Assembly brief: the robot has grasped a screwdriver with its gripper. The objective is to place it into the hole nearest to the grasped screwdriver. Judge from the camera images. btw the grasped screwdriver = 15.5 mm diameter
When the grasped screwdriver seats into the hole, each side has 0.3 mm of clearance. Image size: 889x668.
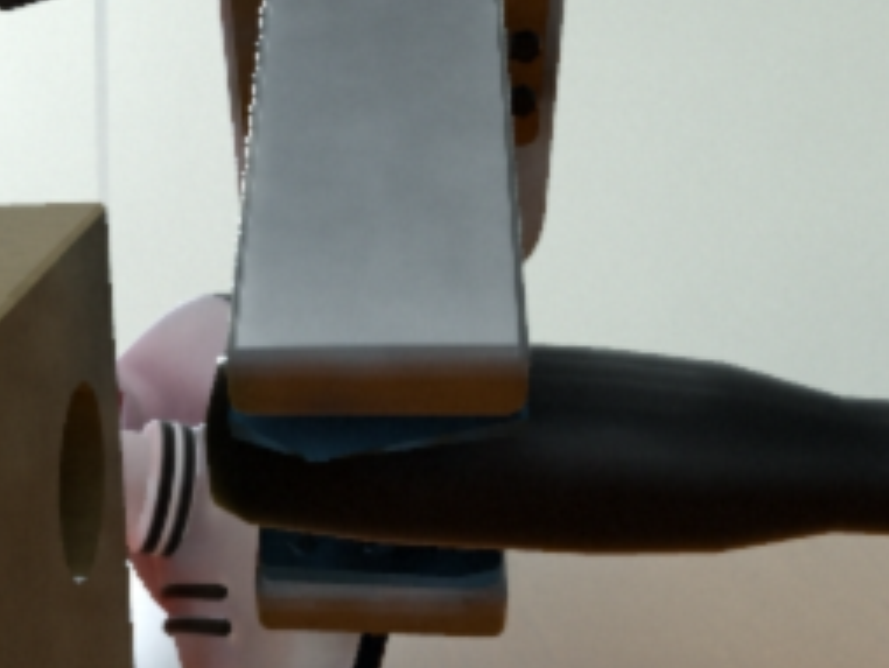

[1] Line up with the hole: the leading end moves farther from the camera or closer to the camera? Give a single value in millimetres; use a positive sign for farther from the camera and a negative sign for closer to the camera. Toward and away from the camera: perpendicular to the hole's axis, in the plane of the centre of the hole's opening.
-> 1.8

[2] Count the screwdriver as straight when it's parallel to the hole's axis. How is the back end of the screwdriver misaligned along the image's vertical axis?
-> Tilted down

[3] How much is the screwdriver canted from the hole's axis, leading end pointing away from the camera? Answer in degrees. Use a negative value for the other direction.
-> 1
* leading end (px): [205, 428]
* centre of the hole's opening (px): [83, 481]
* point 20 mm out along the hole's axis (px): [334, 487]
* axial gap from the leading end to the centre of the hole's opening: 10.2 mm
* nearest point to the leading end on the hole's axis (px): [208, 484]
